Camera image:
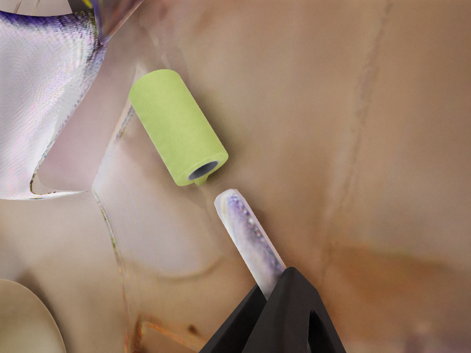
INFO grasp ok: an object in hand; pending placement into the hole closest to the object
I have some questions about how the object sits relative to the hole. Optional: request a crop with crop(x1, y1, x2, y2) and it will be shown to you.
crop(120, 100, 340, 320)
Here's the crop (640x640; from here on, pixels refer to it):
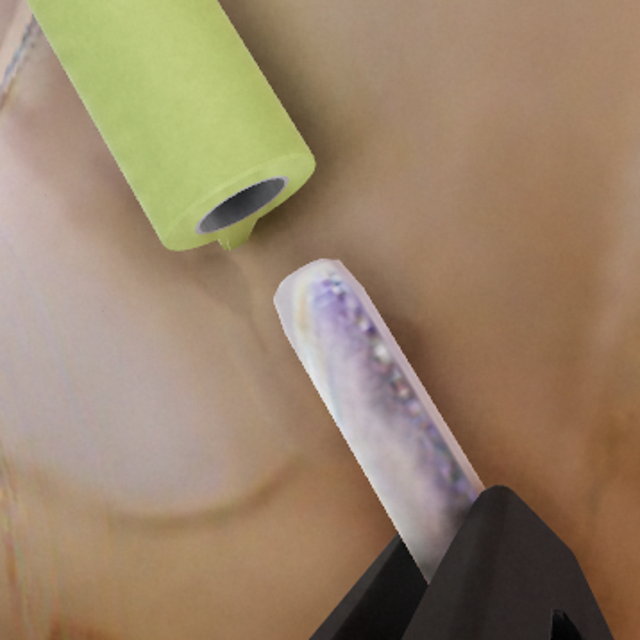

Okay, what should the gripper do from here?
Swing the object's tail end 4° to the far side, pivoting on its leading end. Shift the object 2.3 mm left and 2.9 mm to the far side. Then push it straight in.
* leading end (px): [302, 272]
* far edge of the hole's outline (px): [248, 215]
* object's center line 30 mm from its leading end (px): [425, 482]
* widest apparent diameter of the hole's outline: 98 px
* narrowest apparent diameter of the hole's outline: 25 px
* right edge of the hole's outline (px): [284, 181]
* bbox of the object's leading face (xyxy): [268, 251, 335, 293]
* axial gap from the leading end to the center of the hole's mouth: 12.6 mm
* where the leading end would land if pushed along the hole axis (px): [254, 192]
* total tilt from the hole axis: 4°
